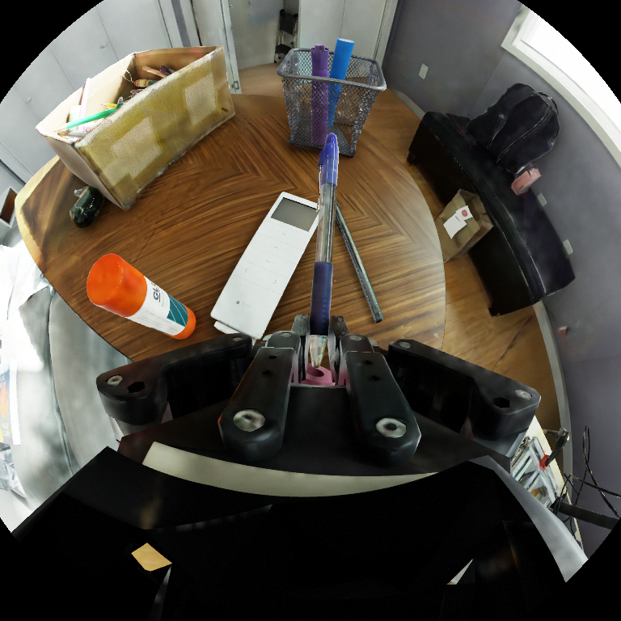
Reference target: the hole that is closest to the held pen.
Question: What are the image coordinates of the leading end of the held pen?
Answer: (315, 367)
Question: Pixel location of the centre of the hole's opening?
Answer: (313, 371)
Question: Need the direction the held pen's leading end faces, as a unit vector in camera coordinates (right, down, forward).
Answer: [-0.07, 1.00, 0.02]
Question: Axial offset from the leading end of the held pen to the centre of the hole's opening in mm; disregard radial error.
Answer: 4.0 mm
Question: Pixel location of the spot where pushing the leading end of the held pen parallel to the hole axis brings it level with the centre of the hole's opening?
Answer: (313, 373)
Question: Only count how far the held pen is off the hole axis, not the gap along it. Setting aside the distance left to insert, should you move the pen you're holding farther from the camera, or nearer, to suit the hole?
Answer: Farther
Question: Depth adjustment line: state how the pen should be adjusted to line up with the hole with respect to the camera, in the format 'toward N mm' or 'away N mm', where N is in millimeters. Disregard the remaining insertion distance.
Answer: away 3.4 mm
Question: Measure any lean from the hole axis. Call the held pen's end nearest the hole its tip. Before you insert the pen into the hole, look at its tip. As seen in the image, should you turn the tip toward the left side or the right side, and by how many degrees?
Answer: The left side, 13 degrees
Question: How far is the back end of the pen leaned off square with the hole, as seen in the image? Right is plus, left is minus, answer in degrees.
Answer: -13°
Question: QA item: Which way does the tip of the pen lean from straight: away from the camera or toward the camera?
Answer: The tip leans 5° toward the camera.
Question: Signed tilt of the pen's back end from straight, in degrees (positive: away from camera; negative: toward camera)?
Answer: +5°
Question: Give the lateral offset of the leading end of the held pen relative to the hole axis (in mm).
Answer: 3.4 mm
